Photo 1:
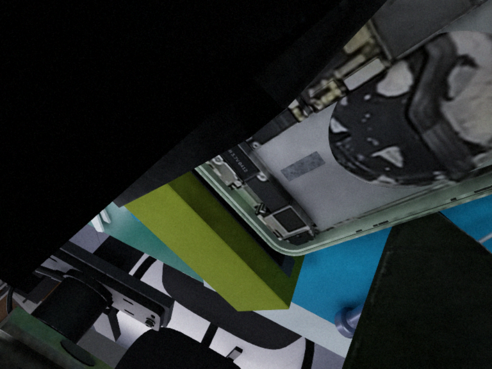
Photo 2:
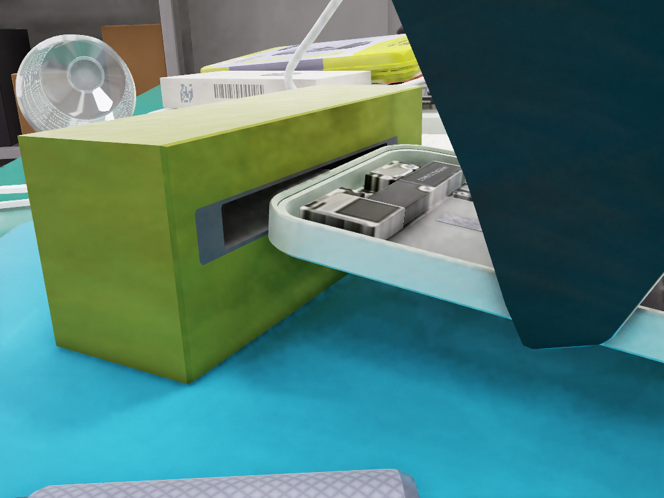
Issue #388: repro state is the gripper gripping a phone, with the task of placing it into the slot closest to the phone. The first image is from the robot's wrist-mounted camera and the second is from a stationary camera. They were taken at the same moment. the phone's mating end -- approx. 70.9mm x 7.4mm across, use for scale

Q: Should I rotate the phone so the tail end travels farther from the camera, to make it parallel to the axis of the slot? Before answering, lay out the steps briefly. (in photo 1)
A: If it were straight, the phone would be seen about 45° from end-on
It's seen about 51° from end-on
Its tail end leans 51 - 45 = 6° farther from the camera, so its leading end points closer to the camera
Answer: No

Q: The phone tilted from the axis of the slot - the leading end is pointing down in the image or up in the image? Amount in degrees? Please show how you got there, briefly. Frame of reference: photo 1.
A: Leading end at [235, 203]
50 mm back along its center line: [340, 148]
If it were straight, that would be at [339, 159]
The difference has a component of 10.5 px up in the image
At about 3.1 px/mm, that's 10.5 / 3.1 = 3.4 mm
Its tail end leans asin(3.4 / 50) = 4° that way, so its leading end points down in the image
Answer: 4° down

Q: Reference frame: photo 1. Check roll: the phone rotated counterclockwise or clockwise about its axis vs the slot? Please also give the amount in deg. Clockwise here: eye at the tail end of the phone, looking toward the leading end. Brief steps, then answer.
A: Across its leading end, its midline runs from [187, 153] to [276, 246]
Matched to the slot, that would run from [188, 152] to [276, 247]
So it's rolled about 1° counterclockwise
Answer: 1° counterclockwise

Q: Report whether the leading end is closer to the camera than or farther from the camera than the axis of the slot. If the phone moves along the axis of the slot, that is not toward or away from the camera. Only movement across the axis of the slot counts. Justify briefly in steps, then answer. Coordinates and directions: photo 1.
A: Photo 1: leading end at [235, 203], slot at [235, 207]
Photo 2: leading end at [334, 181], slot at [321, 186]
Let g be the gap along the axis, d the offset away from photo 1's camera, and s the offset downward in photo 1
s ≈ -1.7 mm
In photo 1 it looks 0.4 mm out along the axis: 0.71 g + 0.71 d + 0.01 s = 0.4
In photo 2 it looks -1.2 mm across the axis (down is positive): 0.98 d - 0.22 s = -1.2
Solving: g = 2.2 mm, d = -1.6 mm
Answer: Closer

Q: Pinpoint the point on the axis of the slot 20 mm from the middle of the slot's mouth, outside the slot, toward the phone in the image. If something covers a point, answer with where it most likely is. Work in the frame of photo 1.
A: [269, 194]

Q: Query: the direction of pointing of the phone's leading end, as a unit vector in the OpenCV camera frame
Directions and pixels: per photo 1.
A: [-0.72, 0.40, 0.57]

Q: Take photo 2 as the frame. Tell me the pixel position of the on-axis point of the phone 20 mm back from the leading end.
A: [415, 200]

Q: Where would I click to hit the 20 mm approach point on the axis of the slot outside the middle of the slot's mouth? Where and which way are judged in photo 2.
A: [402, 193]

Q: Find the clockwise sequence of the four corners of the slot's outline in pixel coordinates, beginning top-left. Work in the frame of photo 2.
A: [220, 205], [387, 142], [387, 173], [224, 250]

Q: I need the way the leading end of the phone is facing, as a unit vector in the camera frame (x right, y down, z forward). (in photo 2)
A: [-0.88, -0.24, 0.42]

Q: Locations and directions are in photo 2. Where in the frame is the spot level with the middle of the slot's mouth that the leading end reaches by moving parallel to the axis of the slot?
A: [326, 181]

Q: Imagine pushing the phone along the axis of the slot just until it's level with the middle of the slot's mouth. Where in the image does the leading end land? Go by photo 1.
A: [231, 205]
